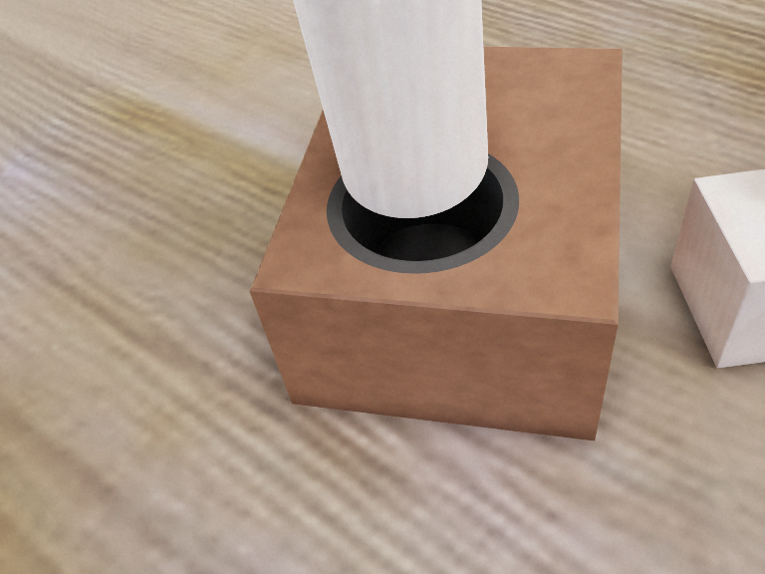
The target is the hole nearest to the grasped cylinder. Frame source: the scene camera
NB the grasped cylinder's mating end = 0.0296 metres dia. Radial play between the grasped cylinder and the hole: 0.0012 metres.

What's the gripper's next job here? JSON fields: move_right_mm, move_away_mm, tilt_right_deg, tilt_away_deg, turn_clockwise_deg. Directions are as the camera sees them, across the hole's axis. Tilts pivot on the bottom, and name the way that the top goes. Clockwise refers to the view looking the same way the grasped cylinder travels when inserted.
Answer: {"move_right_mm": 0.7, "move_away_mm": -7.1, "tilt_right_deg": 2, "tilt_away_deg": 6, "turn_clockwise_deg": 0}
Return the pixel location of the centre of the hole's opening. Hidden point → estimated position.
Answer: [421, 201]
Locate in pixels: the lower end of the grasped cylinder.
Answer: [414, 161]
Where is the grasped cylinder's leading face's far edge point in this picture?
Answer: [408, 110]
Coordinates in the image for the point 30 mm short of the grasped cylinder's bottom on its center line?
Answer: [395, 38]
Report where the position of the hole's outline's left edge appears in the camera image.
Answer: [341, 209]
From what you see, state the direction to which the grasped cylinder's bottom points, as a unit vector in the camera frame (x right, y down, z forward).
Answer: [0.14, 0.55, 0.82]
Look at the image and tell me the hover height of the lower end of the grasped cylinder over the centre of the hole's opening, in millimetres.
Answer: 4 mm
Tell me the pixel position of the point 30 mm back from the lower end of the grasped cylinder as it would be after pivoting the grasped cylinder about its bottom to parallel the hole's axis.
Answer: [399, 26]
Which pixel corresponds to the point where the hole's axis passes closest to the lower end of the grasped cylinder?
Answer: [420, 184]
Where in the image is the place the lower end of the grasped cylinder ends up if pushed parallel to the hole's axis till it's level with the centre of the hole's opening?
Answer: [415, 177]
